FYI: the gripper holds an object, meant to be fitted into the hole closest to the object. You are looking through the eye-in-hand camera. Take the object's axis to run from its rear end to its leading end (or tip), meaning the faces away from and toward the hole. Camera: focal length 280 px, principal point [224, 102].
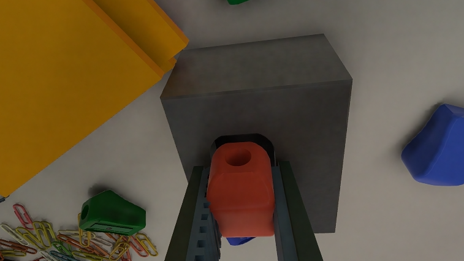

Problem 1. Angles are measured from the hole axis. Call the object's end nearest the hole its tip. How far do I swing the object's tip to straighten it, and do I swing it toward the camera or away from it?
3°, toward the camera
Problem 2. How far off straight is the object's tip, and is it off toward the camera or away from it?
3°, away from the camera
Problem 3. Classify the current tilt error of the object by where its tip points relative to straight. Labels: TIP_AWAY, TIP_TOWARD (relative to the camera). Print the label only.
TIP_AWAY
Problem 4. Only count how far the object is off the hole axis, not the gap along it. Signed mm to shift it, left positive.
-1 mm
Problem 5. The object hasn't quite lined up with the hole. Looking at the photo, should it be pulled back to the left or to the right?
It should be pulled back to the right.
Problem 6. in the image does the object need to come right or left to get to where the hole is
right
